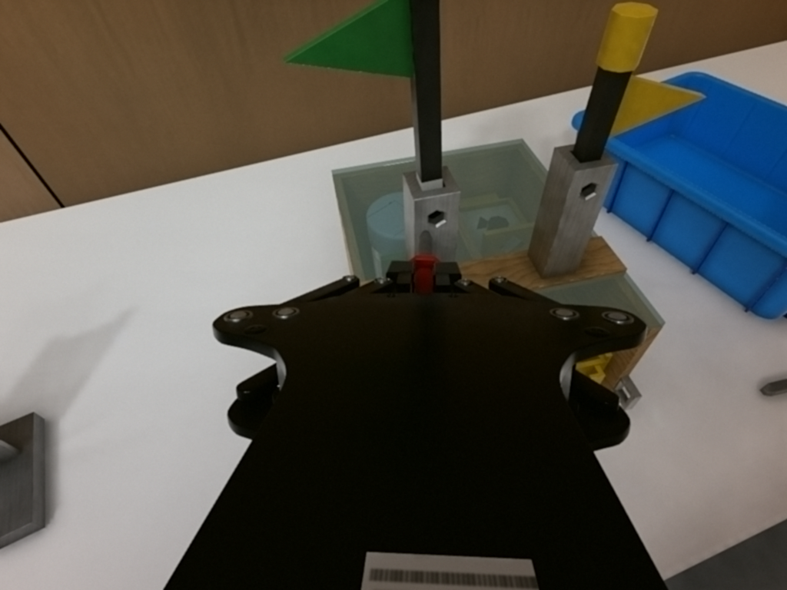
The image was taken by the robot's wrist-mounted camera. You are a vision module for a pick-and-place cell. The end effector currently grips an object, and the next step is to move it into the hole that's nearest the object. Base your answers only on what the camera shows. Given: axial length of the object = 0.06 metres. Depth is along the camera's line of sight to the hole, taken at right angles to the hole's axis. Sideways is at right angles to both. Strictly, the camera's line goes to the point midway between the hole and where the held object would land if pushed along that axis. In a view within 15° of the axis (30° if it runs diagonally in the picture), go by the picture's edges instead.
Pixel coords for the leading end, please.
(425, 233)
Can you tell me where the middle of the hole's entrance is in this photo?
(436, 218)
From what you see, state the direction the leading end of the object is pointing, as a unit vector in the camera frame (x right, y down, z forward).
[0.07, -0.65, 0.75]
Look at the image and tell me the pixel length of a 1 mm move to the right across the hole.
2.4
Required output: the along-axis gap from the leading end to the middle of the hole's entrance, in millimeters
3.8 mm
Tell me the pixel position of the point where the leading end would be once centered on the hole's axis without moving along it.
(439, 224)
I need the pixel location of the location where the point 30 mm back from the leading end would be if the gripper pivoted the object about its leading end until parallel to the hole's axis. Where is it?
(445, 283)
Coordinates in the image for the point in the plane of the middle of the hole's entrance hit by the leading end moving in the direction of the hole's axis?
(423, 227)
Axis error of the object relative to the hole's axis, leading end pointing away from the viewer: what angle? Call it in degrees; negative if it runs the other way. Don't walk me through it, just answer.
13.5
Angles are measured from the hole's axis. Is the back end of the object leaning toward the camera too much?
Yes
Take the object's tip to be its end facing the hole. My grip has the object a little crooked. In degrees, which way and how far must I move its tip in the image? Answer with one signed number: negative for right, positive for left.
12.2°
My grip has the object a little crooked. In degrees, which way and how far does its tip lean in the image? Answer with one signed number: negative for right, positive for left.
-12.2°
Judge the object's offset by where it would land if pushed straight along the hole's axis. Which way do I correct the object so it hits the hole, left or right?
right
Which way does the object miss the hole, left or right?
left
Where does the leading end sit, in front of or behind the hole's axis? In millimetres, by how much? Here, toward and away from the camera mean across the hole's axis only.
behind, 1.6 mm
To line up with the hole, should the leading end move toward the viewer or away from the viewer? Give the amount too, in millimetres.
toward, 1.6 mm
